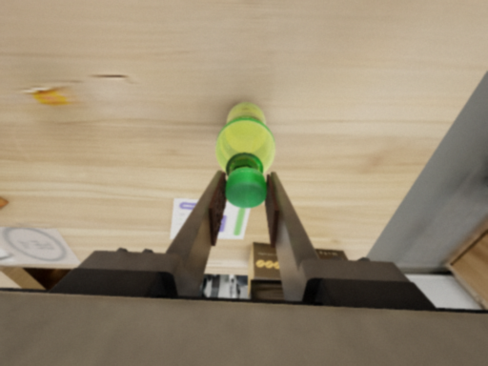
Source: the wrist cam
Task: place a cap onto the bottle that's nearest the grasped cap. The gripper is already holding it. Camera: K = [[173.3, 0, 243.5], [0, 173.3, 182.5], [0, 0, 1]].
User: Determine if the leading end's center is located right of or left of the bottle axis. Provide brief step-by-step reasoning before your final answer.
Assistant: Leading end at (246, 181), bottle at (244, 178)
Gap along the axis ≈ 5.5 mm
Pushed straight on, it lands at (246, 178)
Its miss has a component of 2.1 px right
Scale that way ≈ 1.26 px/mm
Offset = 2.1 / 1.26 = 1.7 mm
So: Right
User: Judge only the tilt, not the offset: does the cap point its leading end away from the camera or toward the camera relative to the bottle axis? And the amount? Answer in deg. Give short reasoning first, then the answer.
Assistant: If it were straight, the cap would be seen about 32° from end-on
It's seen about 45° from end-on
Its tail end leans 45 - 32 = 13° away from the camera, so its leading end points toward the camera
So: Toward, 13°
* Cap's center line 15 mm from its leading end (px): (245, 196)
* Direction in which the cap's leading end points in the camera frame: [0.03, -0.71, 0.70]
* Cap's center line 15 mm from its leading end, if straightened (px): (246, 193)
